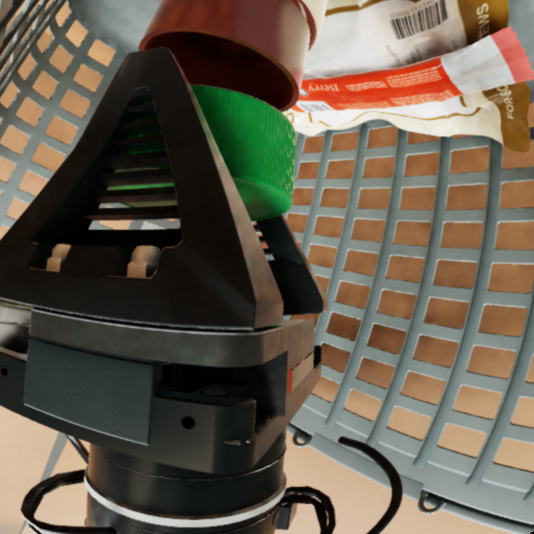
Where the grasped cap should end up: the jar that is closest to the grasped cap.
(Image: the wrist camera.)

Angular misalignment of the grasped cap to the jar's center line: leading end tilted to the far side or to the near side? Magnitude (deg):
Far side, 8°
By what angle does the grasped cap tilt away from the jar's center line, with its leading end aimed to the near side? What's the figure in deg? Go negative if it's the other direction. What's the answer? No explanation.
-8
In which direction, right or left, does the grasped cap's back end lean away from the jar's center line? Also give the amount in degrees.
Right, 12°
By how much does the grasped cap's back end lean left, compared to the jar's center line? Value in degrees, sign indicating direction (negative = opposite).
-12
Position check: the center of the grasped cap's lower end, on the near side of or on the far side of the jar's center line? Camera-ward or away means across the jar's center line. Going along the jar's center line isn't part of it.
Far side
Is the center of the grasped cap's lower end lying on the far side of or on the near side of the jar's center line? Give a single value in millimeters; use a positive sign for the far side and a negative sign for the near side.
8.0
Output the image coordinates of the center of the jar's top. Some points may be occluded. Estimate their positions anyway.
(216, 78)
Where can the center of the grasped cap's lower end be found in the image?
(198, 134)
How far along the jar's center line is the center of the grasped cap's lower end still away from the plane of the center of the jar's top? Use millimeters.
18.6 mm
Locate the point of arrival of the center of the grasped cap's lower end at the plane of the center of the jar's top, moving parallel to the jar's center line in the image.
(215, 88)
